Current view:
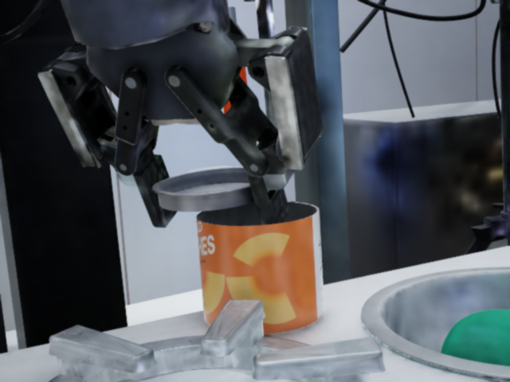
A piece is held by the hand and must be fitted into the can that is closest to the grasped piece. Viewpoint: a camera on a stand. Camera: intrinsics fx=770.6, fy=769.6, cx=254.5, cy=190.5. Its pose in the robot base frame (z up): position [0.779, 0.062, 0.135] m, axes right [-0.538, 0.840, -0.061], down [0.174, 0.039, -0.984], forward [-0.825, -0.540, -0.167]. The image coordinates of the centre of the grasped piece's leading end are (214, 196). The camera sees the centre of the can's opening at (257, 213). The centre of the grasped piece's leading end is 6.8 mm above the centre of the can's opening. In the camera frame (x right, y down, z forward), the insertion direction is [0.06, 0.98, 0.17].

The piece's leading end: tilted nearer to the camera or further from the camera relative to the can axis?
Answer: Further

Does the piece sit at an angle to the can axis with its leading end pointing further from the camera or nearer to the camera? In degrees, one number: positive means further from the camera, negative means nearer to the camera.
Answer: +3

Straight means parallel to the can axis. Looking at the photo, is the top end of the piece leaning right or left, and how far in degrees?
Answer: Left, 3°

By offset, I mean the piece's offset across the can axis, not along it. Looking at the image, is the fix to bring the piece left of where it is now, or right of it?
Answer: The fix is to bring it right.

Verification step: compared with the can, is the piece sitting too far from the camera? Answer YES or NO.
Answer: YES

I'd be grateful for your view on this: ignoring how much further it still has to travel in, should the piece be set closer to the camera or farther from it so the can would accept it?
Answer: closer

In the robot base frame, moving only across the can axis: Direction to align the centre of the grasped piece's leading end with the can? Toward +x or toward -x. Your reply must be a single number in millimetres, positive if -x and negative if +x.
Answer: -3.0

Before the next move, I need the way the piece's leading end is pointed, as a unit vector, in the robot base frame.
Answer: [-0.07, 0.01, -1.00]

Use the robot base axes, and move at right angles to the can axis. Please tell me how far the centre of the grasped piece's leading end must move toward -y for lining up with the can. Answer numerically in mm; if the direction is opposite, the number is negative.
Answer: -29.5

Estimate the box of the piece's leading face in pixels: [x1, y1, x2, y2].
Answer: [159, 183, 269, 211]

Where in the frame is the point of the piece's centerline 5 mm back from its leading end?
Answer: (213, 188)

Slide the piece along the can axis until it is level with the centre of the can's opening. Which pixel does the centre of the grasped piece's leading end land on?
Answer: (215, 209)

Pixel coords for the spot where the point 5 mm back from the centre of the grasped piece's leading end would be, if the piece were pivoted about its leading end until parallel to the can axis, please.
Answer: (213, 187)

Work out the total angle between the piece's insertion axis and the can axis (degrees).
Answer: 4 degrees
